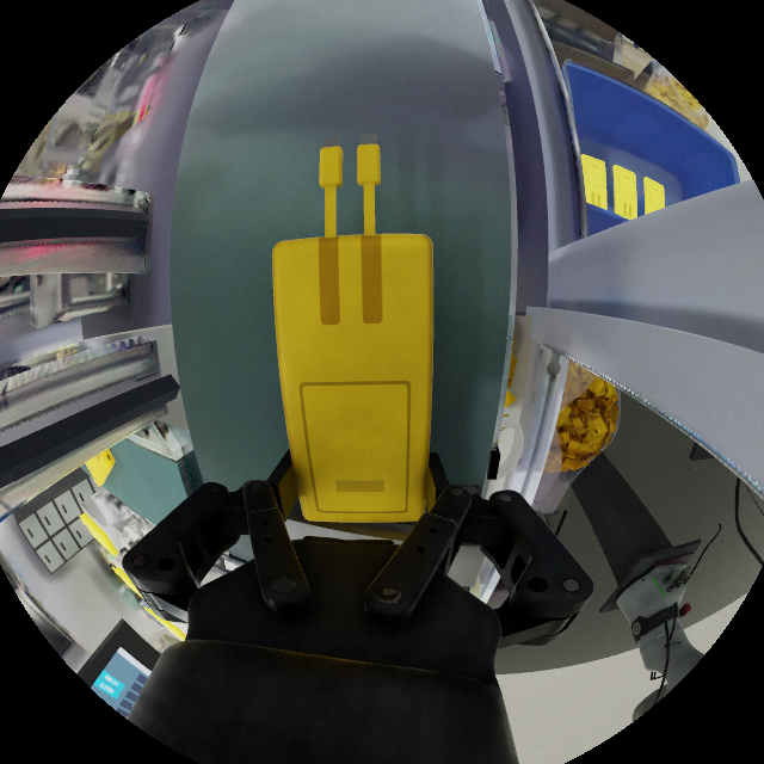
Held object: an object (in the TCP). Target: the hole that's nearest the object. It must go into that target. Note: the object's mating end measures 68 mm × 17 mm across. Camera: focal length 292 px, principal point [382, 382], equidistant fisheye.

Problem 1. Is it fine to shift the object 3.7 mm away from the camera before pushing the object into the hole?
No. Roll the object 12° clockwise, as seen from its tail end. Then make that move, and guide it straight in.

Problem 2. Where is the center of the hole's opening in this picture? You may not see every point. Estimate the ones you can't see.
[363, 513]

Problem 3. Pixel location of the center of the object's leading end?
[363, 516]

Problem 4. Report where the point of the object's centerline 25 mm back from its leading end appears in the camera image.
[361, 481]

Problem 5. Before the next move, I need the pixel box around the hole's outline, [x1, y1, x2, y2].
[298, 492, 428, 534]

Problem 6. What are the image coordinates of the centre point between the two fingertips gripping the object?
[363, 462]

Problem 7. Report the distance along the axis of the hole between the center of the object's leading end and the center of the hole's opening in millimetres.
1.4 mm

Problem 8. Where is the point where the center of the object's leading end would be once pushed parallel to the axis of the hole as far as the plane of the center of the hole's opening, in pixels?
[363, 517]

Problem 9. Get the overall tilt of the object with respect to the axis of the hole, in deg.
1
